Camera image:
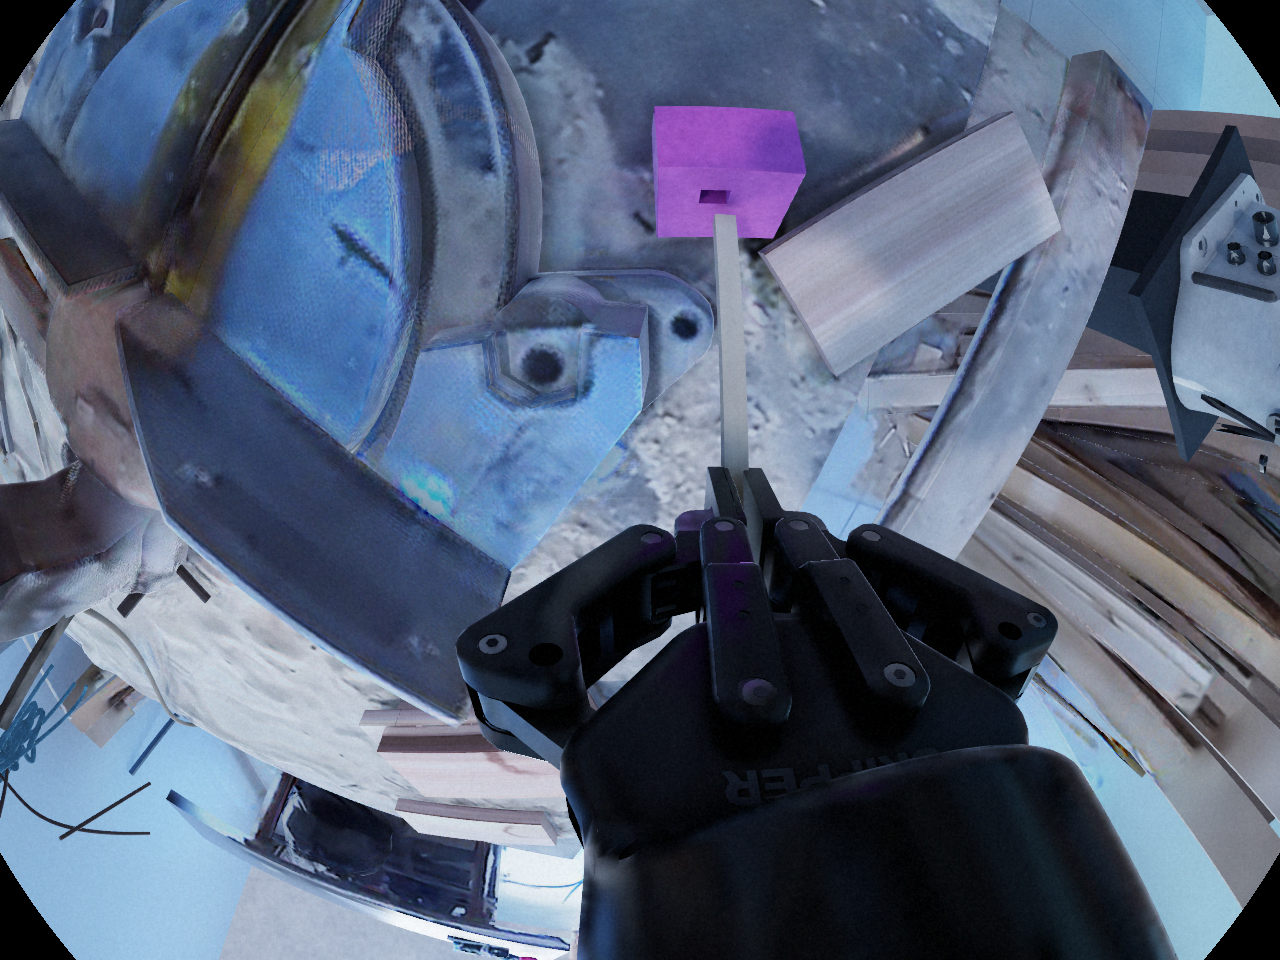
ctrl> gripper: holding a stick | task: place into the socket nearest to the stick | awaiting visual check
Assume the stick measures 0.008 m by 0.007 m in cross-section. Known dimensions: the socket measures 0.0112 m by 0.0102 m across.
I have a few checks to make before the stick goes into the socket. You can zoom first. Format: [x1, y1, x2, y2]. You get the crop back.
[660, 140, 810, 290]
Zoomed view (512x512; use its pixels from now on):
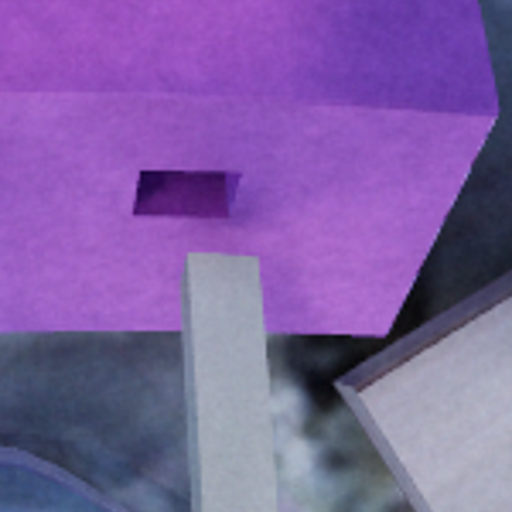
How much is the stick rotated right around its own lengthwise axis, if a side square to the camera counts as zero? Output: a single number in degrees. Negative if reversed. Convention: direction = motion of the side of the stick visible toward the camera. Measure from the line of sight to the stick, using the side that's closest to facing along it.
11
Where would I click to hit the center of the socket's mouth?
(185, 194)
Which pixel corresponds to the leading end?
(218, 271)
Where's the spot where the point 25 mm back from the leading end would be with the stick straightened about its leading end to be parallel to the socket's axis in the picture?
(236, 467)
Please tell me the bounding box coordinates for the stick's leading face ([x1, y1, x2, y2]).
[179, 252, 258, 290]
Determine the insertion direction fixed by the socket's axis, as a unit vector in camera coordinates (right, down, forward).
[-0.03, -1.00, 0.00]
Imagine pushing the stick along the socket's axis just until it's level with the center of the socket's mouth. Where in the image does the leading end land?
(213, 220)
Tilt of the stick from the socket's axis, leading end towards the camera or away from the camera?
away
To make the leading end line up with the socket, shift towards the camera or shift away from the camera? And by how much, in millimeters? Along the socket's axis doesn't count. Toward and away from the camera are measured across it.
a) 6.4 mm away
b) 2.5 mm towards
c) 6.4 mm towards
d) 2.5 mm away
c
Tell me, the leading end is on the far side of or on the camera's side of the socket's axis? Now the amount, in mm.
far side, 6.4 mm
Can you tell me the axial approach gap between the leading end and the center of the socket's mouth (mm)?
7.0 mm
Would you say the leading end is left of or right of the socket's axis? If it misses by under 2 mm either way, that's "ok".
right
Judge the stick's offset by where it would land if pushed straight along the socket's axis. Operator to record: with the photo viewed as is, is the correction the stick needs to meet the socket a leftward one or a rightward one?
Leftward
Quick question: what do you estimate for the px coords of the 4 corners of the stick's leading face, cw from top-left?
(187, 252), (258, 256), (248, 290), (179, 286)
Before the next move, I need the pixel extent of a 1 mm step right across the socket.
9.0
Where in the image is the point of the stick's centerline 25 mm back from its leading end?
(230, 456)
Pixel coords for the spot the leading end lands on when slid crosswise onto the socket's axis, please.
(190, 246)
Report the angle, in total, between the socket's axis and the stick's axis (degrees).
7 deg
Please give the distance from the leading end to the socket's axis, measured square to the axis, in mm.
7.0 mm
